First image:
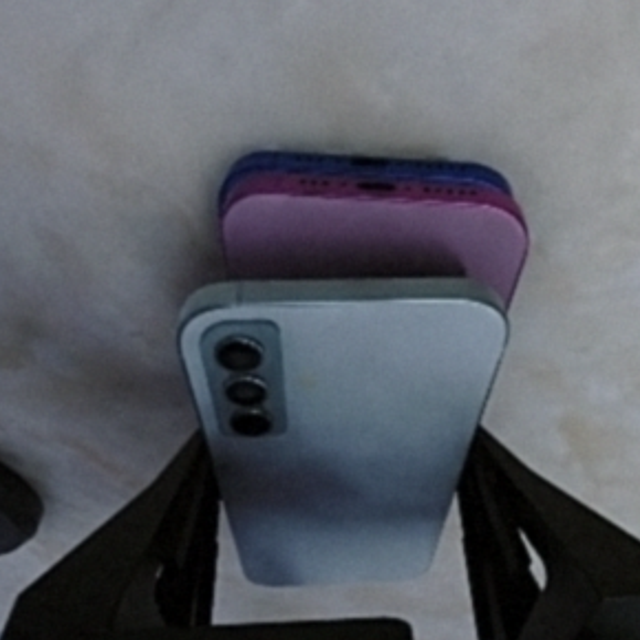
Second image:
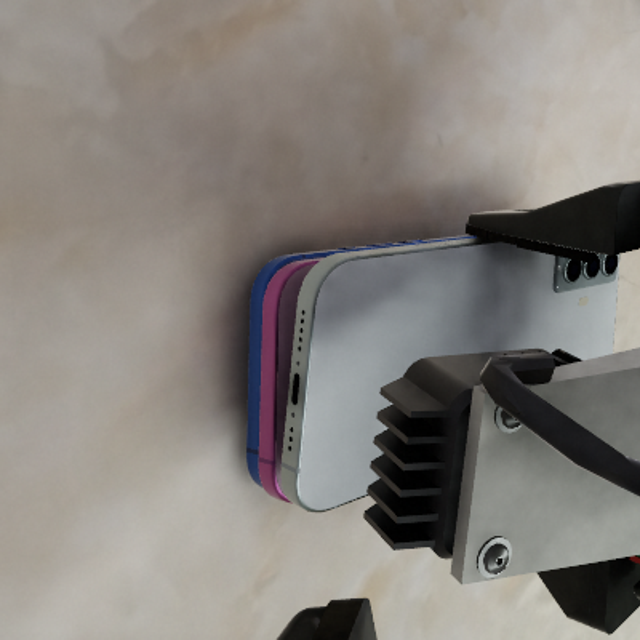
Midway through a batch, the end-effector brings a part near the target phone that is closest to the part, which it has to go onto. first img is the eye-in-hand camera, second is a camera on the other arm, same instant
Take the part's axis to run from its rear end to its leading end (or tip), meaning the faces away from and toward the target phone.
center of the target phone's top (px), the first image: [358, 409]
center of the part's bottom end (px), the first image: [338, 469]
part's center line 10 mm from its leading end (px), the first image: [340, 498]
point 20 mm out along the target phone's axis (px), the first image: [354, 463]
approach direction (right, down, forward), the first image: [0.09, -0.77, 0.63]
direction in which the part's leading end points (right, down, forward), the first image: [-0.05, -0.77, 0.64]
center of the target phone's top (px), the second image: [455, 346]
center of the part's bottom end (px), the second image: [473, 341]
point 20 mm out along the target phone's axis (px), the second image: [495, 351]
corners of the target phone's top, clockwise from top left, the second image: [276, 265], [580, 230], [585, 405], [271, 517]
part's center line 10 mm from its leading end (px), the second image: [494, 347]
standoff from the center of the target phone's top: 17 mm
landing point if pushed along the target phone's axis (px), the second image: [438, 337]
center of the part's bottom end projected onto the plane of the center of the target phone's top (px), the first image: [343, 423]
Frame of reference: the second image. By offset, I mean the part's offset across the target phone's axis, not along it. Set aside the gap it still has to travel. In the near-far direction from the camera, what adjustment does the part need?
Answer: Move it farther from the camera.
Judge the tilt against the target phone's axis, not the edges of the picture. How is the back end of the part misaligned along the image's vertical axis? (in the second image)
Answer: Tilted down
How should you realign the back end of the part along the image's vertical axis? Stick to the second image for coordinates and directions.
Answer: Tilt it up
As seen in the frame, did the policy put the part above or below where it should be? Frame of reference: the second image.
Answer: Above
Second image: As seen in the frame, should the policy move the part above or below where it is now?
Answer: Below
